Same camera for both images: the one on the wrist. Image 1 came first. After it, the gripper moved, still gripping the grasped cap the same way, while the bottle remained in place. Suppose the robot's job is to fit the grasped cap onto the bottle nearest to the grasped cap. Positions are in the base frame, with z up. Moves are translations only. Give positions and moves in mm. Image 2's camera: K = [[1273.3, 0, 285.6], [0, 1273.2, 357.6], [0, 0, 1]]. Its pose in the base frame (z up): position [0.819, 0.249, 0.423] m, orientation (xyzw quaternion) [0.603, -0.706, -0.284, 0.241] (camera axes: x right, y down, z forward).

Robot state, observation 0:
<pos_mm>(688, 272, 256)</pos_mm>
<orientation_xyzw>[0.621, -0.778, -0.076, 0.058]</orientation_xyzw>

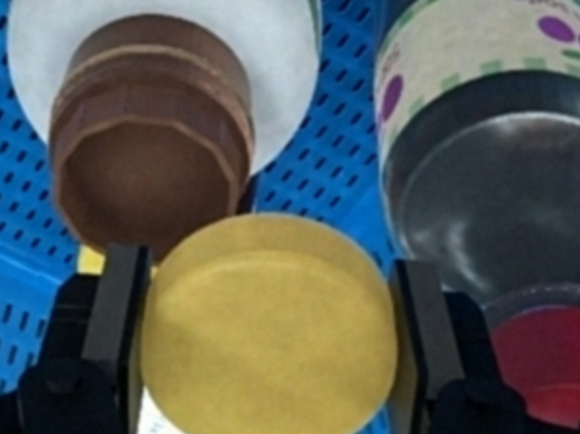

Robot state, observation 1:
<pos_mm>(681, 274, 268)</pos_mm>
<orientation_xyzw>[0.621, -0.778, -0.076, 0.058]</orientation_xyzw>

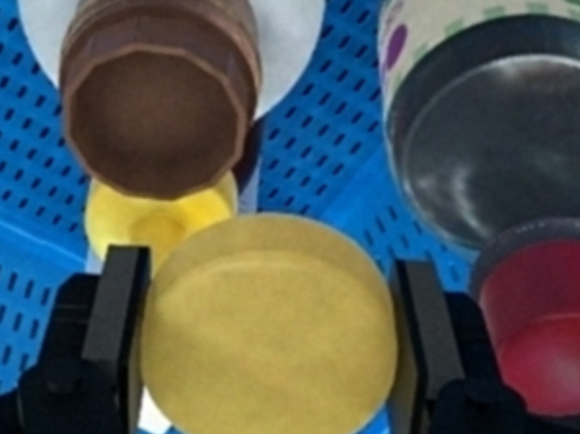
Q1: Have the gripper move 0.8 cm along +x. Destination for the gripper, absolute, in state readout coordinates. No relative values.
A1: (689, 274, 268)
